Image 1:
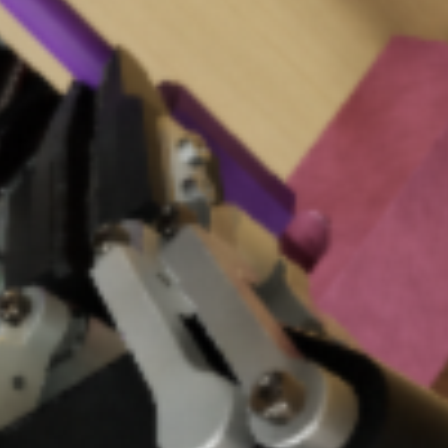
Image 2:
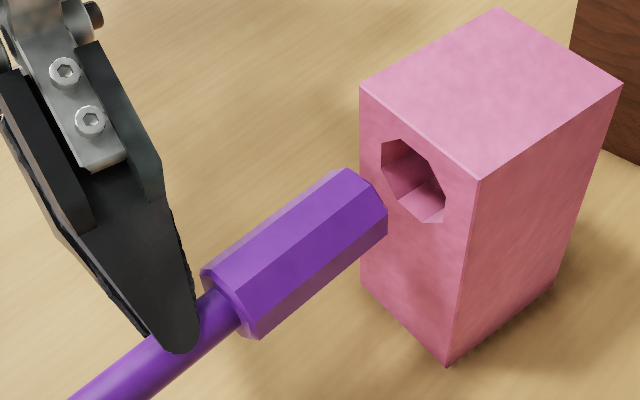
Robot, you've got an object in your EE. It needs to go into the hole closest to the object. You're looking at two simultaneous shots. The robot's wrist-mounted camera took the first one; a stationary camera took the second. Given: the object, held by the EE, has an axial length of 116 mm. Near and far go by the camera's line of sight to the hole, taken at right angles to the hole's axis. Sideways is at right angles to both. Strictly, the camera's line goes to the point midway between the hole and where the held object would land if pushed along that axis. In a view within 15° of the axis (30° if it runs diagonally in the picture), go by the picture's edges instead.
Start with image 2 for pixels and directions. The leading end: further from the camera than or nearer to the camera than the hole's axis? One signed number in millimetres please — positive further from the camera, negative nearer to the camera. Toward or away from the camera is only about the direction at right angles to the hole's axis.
1.5
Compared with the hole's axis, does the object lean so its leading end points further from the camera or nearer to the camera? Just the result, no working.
further
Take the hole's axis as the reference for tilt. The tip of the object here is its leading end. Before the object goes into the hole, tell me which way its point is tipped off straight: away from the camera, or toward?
Away
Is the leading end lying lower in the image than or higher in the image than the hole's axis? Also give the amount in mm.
higher, 2.8 mm
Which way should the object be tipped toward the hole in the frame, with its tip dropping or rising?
dropping
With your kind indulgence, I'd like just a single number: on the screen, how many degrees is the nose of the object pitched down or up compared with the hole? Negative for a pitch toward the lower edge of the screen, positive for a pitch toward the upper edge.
+5°
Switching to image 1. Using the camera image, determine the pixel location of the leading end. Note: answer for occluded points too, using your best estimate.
(265,225)
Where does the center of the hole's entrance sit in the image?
(290,250)
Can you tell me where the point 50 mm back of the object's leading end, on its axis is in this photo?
(111,79)
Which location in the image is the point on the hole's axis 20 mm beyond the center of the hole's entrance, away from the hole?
(238,201)
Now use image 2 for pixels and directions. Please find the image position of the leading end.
(362,199)
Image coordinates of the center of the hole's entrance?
(411,182)
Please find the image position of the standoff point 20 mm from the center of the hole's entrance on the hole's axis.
(344,225)
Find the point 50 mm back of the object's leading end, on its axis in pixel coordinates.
(186,337)
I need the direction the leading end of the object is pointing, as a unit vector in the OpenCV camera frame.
[0.73, -0.56, 0.40]
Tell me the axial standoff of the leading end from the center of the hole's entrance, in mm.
12.3 mm
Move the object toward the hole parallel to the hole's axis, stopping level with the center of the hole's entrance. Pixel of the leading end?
(402,173)
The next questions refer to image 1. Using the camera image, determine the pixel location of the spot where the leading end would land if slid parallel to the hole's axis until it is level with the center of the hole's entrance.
(297,254)
